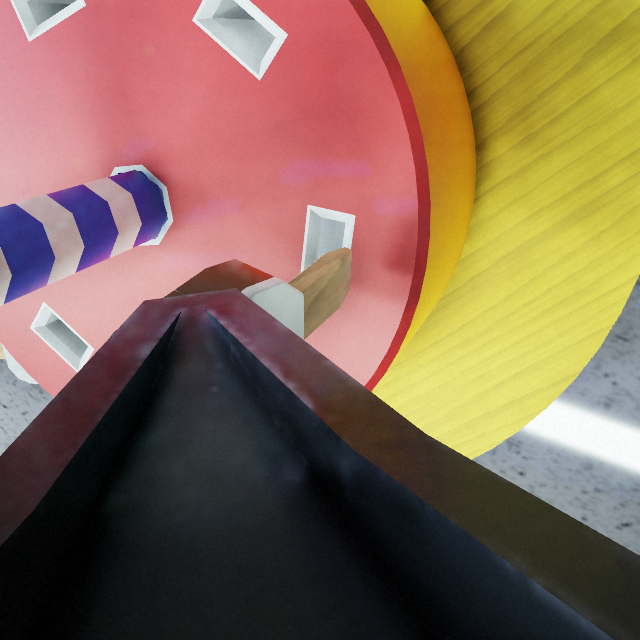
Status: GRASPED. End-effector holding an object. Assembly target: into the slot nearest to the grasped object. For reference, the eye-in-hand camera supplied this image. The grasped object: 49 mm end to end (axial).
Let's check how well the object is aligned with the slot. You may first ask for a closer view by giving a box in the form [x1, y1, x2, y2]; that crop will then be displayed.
[200, 120, 440, 360]
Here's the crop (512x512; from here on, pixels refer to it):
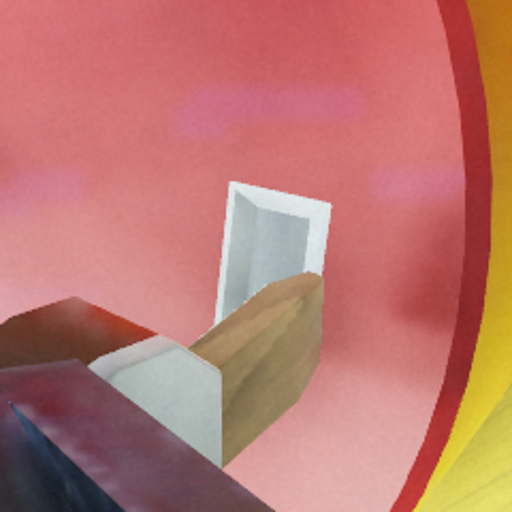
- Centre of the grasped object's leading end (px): (315, 316)
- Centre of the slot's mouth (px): (269, 283)
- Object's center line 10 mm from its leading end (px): (230, 388)
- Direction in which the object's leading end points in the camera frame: [0.58, -0.52, 0.62]
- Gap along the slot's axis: 6.2 mm
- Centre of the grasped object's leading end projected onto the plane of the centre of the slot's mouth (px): (345, 292)
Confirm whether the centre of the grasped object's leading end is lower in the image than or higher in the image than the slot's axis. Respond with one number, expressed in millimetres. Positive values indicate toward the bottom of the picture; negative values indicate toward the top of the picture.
0.0
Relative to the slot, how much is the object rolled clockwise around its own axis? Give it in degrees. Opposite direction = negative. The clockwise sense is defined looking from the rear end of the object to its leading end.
2.6
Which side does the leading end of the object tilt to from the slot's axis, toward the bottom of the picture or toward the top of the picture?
Up
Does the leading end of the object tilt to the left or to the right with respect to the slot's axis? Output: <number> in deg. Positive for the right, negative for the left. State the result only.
13.9
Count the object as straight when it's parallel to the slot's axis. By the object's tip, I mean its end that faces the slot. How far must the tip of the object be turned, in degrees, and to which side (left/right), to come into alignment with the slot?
13.9 degrees, left
